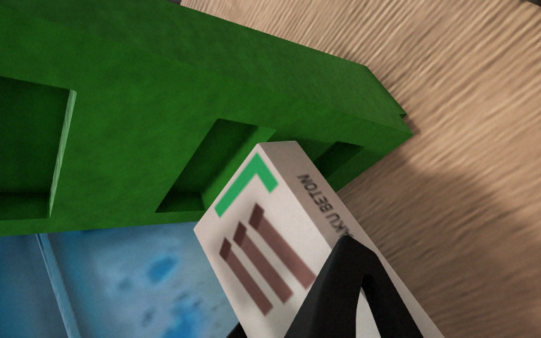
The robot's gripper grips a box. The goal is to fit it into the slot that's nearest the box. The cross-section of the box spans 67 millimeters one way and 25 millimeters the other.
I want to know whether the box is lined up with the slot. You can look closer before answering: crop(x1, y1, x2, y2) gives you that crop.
crop(40, 58, 320, 338)
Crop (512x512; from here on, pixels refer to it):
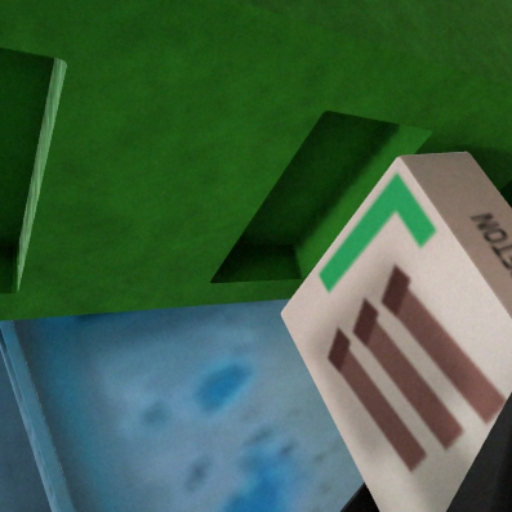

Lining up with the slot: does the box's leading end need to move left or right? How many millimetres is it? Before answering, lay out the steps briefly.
Leading end at [366, 237], slot at [311, 214]
Gap along the axis ≈ 7.0 mm
Pushed straight in, it lands at [359, 215]
Its miss has a component of 44.7 px right
Scale that way ≈ 3.86 px/mm
Offset = 44.7 / 3.86 = 11.6 mm
=> 11.6 mm left

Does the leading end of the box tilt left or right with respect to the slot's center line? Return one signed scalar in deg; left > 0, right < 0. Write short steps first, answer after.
Leading end at [366, 237]
50 mm back along its center line: [472, 409]
If it were straight, that would be at [433, 429]
The difference has a component of 44.1 px right
At about 4.43 px/mm, that's 44.1 / 4.43 = 10.0 mm
Its back end leans asin(10.0 / 50) = 12° that way, so its leading end points left
=> 12

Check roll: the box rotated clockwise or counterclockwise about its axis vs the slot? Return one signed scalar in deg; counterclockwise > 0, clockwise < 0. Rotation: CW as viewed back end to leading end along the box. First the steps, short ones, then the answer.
Across its leading end, its midline runs from [329, 245] to [399, 230]
Matched to the slot, that would run from [329, 245] to [399, 230]
So it's rolled about 0°
=> 0

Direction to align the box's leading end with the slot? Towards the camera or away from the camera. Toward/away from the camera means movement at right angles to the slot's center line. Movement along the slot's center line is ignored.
Towards

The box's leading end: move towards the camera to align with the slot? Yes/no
Yes

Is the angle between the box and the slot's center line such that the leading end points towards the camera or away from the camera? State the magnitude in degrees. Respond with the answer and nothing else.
4° towards
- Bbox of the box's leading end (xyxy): [278, 149, 468, 313]
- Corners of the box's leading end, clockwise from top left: [397, 153], [468, 149], [346, 292], [278, 313]
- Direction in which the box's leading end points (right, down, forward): [-0.52, -0.77, 0.36]
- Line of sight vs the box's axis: 69°
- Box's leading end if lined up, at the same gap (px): [318, 237]
